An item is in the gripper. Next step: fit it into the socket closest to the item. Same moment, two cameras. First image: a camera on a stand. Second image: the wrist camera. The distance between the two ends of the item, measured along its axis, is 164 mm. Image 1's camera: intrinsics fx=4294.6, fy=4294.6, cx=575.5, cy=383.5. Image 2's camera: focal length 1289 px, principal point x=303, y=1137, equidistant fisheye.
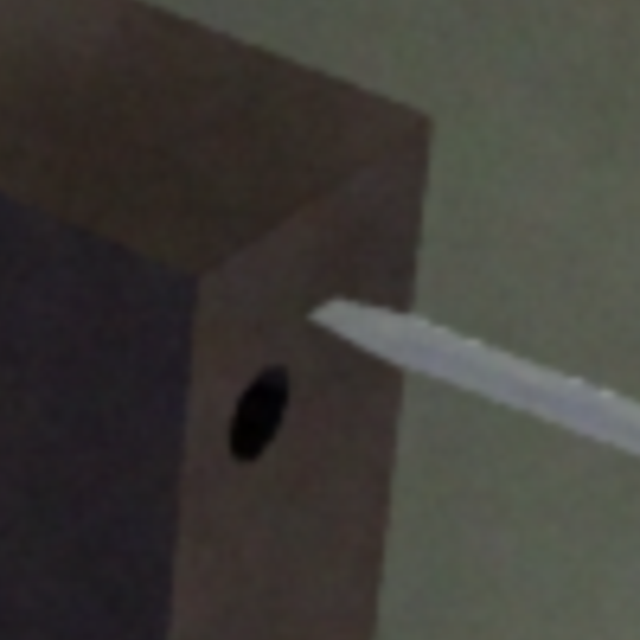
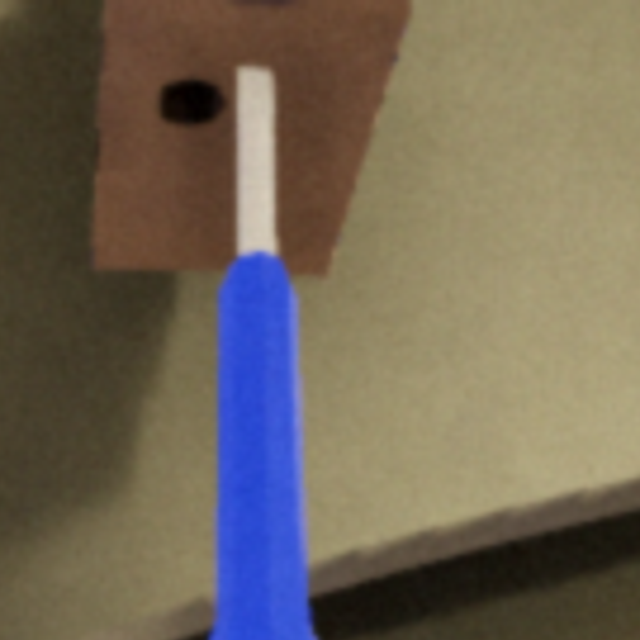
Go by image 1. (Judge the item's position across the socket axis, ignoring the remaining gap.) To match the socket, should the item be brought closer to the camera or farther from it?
Closer

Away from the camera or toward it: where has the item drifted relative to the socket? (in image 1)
Away from it

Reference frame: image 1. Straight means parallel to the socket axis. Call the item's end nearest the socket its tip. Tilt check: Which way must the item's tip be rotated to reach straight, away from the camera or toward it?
The tip must be rotated 2° toward the camera.

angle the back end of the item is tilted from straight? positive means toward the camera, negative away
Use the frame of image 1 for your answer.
+2°

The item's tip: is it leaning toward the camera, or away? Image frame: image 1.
away

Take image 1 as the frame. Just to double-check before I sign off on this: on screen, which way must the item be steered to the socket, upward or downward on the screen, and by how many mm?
Downward, 8 mm

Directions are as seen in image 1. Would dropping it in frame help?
Yes

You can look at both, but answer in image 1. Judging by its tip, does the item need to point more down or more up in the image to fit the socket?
up

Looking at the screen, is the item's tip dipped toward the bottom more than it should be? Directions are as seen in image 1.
Yes

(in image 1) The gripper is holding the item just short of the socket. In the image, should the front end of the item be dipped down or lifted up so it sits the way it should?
up
